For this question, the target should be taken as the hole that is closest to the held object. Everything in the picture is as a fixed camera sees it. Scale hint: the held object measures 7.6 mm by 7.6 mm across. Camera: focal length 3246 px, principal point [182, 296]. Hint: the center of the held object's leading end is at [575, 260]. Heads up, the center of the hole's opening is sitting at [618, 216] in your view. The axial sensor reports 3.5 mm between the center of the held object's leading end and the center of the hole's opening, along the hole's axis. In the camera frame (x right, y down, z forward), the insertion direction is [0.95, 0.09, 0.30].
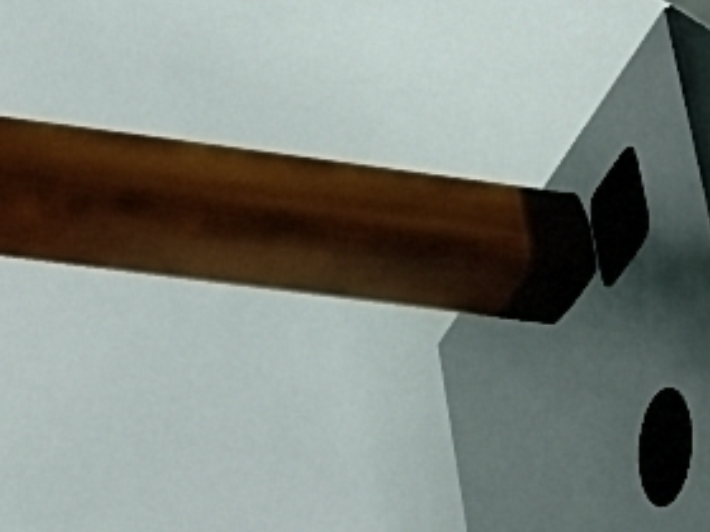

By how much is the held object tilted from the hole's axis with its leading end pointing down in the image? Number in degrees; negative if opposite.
+1
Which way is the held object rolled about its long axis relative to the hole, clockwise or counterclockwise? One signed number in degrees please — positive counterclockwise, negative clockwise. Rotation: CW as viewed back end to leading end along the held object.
+2
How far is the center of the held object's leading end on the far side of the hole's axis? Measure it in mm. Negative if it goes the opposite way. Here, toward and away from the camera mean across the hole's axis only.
-1.2
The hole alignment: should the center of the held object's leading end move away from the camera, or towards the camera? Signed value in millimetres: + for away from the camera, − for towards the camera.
+1.2
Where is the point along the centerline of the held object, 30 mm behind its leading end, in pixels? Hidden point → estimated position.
[174, 208]
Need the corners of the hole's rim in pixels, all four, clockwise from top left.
[632, 136], [652, 231], [605, 295], [587, 202]
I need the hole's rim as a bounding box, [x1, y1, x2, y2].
[587, 136, 652, 295]
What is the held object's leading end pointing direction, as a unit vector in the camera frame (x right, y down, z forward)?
[0.94, 0.11, 0.31]
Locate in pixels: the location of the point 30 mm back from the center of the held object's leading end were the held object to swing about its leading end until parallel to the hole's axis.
[172, 217]
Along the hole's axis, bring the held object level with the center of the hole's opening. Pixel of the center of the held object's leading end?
[620, 265]
